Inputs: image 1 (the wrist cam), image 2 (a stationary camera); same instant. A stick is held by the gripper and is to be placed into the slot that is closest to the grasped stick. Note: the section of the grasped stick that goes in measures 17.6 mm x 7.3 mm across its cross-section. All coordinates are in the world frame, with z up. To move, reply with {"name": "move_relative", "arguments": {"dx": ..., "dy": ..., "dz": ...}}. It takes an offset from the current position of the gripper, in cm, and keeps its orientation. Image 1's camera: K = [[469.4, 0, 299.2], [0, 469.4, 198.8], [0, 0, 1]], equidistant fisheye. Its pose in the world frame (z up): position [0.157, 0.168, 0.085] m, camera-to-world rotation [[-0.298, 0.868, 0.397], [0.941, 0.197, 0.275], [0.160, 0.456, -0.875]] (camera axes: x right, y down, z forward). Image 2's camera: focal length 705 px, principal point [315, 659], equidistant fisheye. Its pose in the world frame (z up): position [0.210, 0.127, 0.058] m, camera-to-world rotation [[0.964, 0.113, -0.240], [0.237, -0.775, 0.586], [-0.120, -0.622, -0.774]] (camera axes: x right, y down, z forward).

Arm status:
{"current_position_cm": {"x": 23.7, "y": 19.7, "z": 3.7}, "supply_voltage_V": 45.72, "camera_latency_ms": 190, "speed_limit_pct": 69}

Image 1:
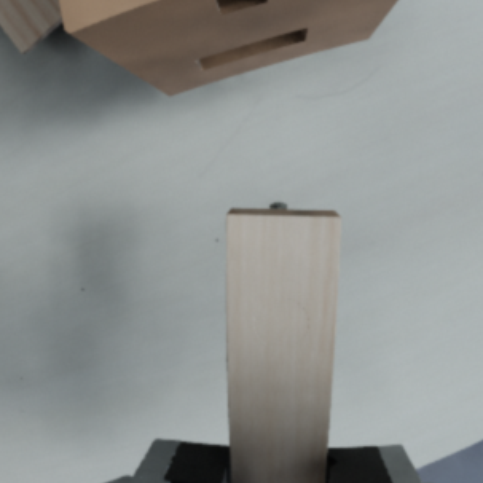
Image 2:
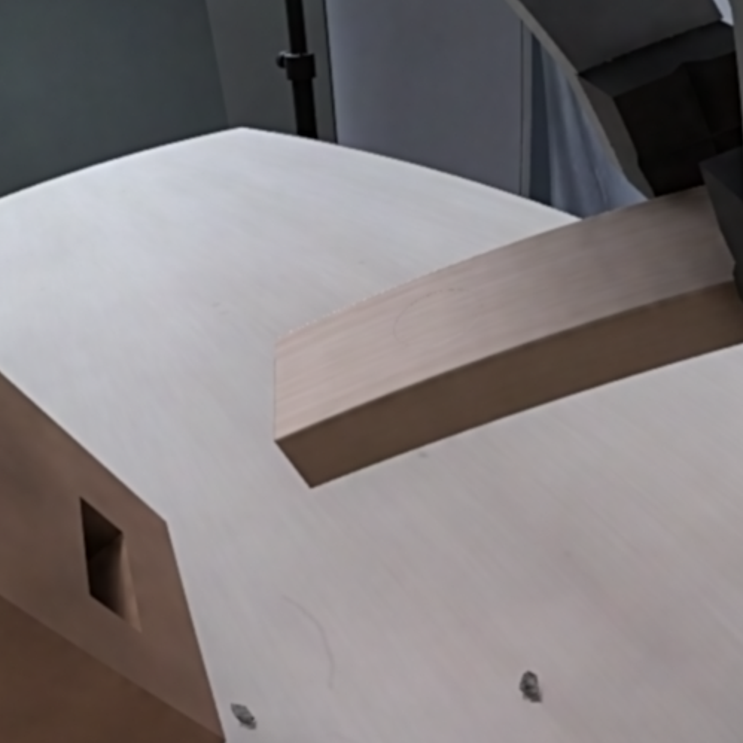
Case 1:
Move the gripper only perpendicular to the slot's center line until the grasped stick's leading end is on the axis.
{"name": "move_relative", "arguments": {"dx": 0.0, "dy": 0.3, "dz": -0.3}}
